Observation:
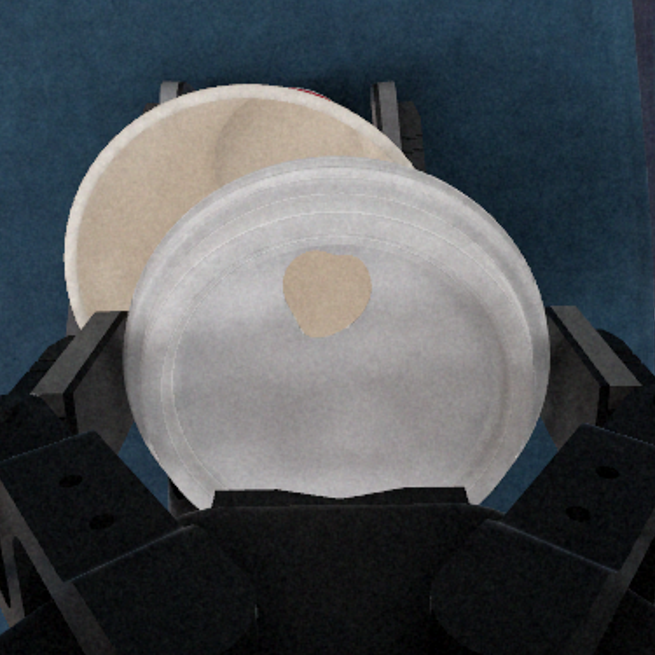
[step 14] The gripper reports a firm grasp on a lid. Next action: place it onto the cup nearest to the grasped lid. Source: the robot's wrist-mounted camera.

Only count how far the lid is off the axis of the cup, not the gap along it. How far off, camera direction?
10.2 mm too far from the camera.
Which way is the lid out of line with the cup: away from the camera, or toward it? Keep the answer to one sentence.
It is out of line away from the camera.
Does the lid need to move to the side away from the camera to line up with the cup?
No
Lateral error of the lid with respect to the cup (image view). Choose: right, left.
Right
